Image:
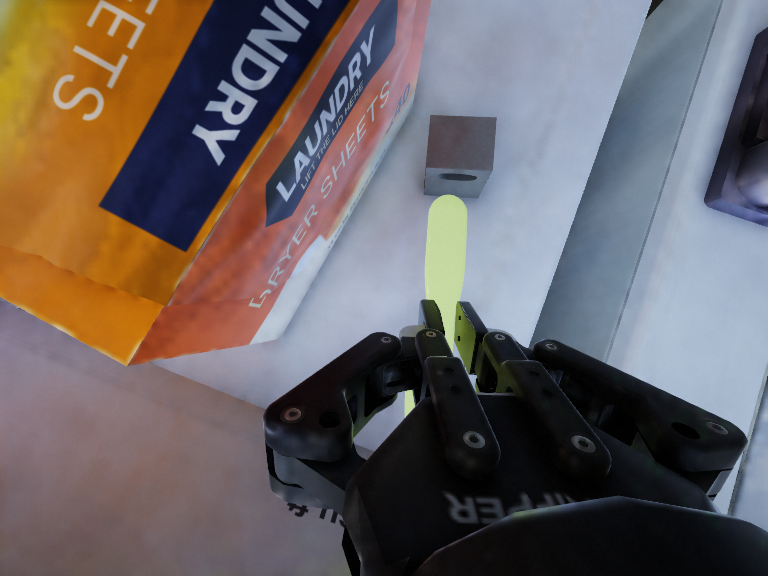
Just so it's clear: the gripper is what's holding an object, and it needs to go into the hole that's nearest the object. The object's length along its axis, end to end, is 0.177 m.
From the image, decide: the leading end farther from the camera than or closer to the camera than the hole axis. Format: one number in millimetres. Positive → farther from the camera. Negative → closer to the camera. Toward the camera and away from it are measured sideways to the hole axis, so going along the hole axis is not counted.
-1.7
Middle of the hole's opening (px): (456, 177)
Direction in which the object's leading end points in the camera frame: [0.10, -0.99, 0.10]
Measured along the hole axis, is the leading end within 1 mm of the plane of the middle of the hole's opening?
No
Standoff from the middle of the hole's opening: 11.7 mm
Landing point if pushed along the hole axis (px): (451, 175)
